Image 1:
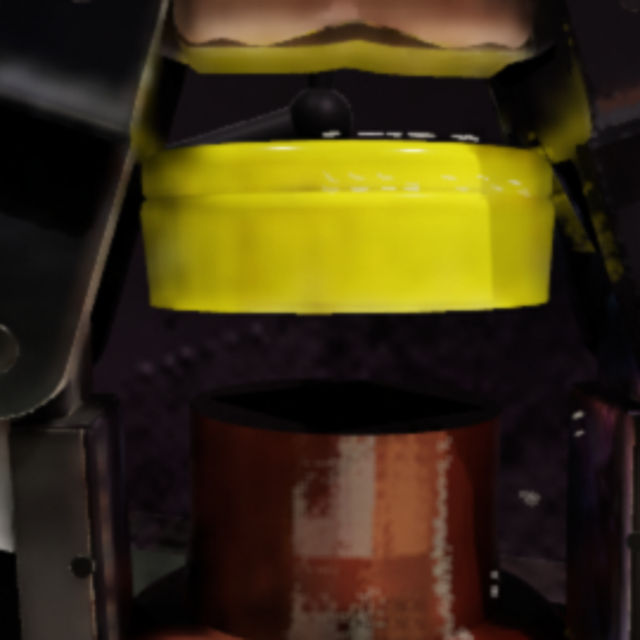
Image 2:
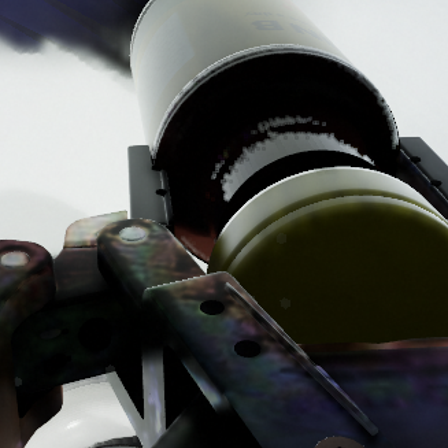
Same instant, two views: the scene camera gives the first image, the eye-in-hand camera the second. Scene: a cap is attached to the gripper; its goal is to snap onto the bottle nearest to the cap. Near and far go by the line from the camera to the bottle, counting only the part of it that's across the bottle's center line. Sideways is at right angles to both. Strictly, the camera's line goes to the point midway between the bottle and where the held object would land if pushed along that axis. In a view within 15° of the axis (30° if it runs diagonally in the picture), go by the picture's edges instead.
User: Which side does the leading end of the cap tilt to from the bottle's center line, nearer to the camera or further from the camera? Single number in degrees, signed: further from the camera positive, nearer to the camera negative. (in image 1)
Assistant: -2
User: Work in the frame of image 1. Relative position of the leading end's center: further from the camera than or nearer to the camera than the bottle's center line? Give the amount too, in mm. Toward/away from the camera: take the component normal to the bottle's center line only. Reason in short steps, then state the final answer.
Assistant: Image 1: leading end at (351, 300), bottle at (346, 403)
Image 2: leading end at (328, 279), bottle at (309, 235)
Let g be the gap along the axis, d the offset away from image 1's camera, and s the offset to the right in image 1
s ≈ 0.3 mm
In image 1 it looks 10.3 mm out along the axis: 0.98 g + 0.18 d = 10.3
In image 2 it looks 7.6 mm out along the axis: 0.57 g - 0.71 d + 0.42 s = 7.6
Solving: g = 10.8 mm, d = -1.8 mm
=> 1.8 mm nearer
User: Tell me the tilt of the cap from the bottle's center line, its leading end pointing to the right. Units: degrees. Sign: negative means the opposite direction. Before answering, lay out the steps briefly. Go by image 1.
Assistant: Leading end at (351, 300)
10 mm back along its center line: (349, 199)
If it were straight, that would be at (353, 199)
The difference has a component of 3.6 px to the left
At about 10.12 px/mm, that's 3.6 / 10.12 = 0.4 mm
Its rear end leans asin(0.4 / 10) = 2° that way, so its leading end points to the right
=> +2
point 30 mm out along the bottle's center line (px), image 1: (351, 103)
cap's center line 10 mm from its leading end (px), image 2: (345, 315)
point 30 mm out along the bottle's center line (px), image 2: (367, 348)
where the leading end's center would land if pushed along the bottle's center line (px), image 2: (310, 244)
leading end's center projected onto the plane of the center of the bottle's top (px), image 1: (350, 406)
